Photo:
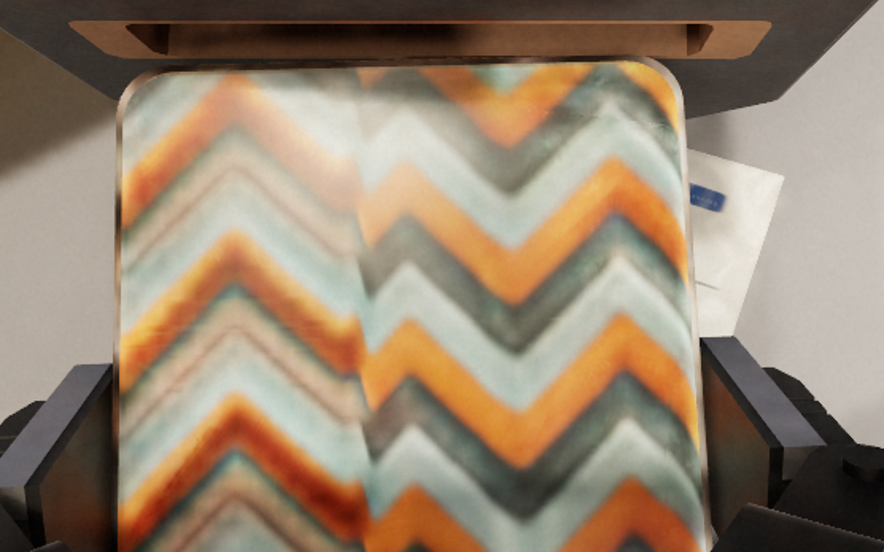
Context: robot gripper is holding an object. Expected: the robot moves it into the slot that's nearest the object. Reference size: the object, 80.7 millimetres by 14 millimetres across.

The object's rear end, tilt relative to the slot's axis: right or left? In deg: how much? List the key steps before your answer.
Leading end at x=403, y=68
50 mm back along its center line: x=412, y=412
If it were straight, that would be at x=393, y=414
The difference has a component of 19.0 px right
At about 7.14 px/mm, that's 19.0 / 7.14 = 2.7 mm
Its rear end leans asin(2.7 / 50) = 3° that way, so its leading end points left
Answer: 3 degrees right
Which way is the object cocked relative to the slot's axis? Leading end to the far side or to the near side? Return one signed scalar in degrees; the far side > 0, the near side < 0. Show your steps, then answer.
If it were straight, the object would be seen about 74° from end-on
It's seen about 76° from end-on
Its rear end leans 76 - 74 = 2° to the far side, so its leading end points to the near side
Answer: -2
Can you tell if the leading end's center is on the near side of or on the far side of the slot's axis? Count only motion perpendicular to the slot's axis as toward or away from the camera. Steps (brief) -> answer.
Leading end at x=403, y=68, slot at x=419, y=40
Gap along the axis ≈ 2.4 mm
Pushed straight in, it lands at x=404, y=52
Its miss has a component of 12.5 px to the far side
Scale that way ≈ 2.09 px/mm
Offset = 12.5 / 2.09 = 6.0 mm
Answer: Far side
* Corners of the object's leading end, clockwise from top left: x=134, y=62, x=663, y=50, x=642, y=73, x=160, y=84
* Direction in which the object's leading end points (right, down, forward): [-0.04, -0.99, 0.14]
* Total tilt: 4 degrees
